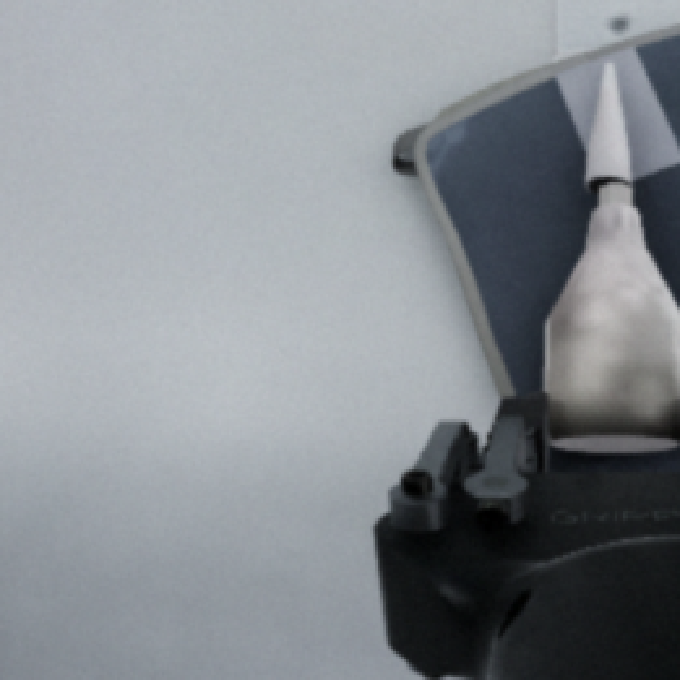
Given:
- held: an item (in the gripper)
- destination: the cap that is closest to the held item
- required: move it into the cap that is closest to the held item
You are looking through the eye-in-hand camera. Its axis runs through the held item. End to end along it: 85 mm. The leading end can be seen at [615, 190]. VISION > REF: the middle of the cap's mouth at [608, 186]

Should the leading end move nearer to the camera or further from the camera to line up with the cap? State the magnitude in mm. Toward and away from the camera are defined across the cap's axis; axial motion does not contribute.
Nearer, 1.7 mm

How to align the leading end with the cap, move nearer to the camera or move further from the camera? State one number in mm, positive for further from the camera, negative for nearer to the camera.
-1.7
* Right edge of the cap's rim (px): [628, 186]
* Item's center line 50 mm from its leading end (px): [615, 333]
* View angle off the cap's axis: 63 deg

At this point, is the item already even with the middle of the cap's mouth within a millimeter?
Yes
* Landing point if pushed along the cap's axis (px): [615, 189]
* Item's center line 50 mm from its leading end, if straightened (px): [614, 333]
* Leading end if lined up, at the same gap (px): [608, 188]
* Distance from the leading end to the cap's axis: 3.0 mm
